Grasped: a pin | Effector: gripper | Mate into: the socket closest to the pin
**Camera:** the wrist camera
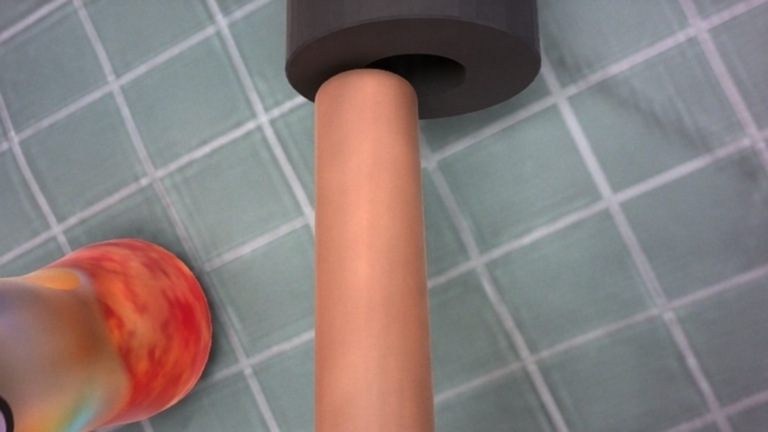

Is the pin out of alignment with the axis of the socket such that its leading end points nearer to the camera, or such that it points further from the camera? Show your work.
If it were straight, the pin would be seen about 68° from end-on
It's seen about 59° from end-on
Its tail end leans 68 - 59 = 9° nearer to the camera, so its leading end points further from the camera
Answer: further
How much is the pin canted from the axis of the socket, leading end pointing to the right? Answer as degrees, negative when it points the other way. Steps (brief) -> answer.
Leading end at (365, 90)
50 mm back along its center line: (371, 276)
If it were straight, that would be at (367, 282)
The difference has a component of 4.3 px to the right
At about 4.18 px/mm, that's 4.3 / 4.18 = 1.0 mm
Its tail end leans asin(1.0 / 50) = 1° that way, so its leading end points to the left
Answer: -1
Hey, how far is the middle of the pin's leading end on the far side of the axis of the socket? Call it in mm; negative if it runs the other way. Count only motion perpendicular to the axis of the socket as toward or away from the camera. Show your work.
Leading end at (365, 90), socket at (412, 77)
Gap along the axis ≈ 2.8 mm
Pushed straight in, it lands at (365, 80)
Its miss has a component of 2.3 px further from the camera
Scale that way ≈ 1.54 px/mm
Offset = 2.3 / 1.54 = 1.5 mm
Answer: 1.5
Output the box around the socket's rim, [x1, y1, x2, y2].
[357, 53, 467, 97]
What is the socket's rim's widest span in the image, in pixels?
110 px
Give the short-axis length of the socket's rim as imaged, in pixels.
44 px
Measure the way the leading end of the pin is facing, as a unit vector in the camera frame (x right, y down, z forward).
[-0.03, -0.93, 0.36]
